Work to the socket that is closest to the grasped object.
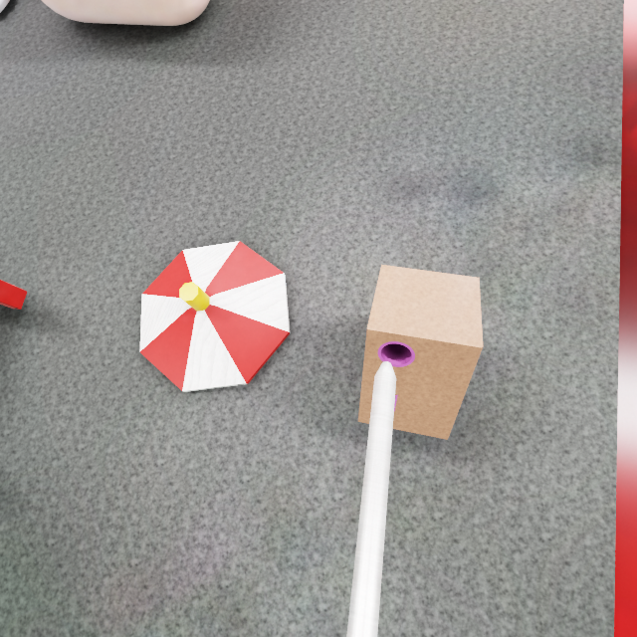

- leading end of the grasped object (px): (386, 363)
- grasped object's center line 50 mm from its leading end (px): (375, 484)
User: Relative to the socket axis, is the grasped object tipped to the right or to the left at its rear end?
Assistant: right
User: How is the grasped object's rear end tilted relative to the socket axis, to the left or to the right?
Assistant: right
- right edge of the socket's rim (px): (411, 357)
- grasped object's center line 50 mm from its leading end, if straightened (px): (368, 471)
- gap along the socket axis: 13.0 mm
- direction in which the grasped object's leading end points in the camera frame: [0.17, -0.80, 0.57]
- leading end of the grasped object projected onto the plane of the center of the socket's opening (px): (390, 341)
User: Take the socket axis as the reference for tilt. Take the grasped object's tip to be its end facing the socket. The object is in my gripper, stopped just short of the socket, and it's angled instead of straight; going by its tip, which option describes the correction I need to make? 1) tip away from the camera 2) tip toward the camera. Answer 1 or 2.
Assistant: 1
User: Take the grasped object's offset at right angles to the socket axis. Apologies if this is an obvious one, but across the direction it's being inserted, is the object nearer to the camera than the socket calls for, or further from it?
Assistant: nearer
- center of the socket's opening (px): (396, 354)
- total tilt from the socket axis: 12 degrees
